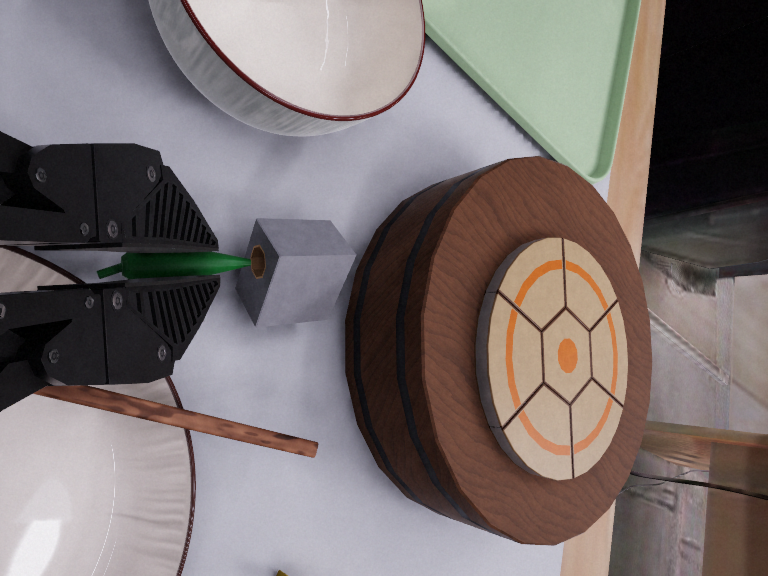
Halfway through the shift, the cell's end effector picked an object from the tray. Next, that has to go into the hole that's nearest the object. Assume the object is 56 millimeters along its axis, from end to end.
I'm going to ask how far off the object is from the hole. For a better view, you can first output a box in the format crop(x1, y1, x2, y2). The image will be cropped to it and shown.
crop(160, 190, 300, 330)
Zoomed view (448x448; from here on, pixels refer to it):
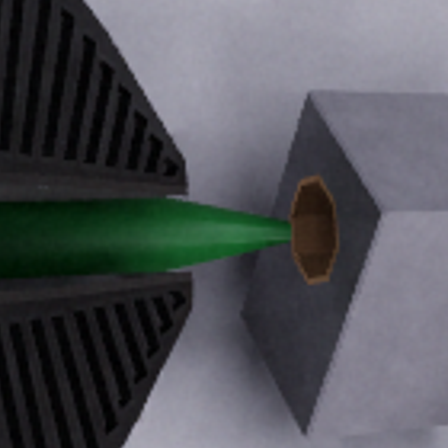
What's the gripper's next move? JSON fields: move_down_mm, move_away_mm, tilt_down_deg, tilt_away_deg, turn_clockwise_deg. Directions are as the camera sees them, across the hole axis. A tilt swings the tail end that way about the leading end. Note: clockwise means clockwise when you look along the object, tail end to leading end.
{"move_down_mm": 0.0, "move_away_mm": 0.6, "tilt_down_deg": 0, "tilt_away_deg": -8, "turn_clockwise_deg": 0}
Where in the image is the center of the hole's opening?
[313, 230]
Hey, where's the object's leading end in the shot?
[289, 231]
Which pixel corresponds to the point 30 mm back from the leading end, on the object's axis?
[43, 238]
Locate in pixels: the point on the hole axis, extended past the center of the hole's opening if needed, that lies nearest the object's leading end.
[287, 230]
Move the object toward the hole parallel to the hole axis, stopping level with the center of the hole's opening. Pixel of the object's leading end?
[315, 230]
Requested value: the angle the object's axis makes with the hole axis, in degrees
7.9°
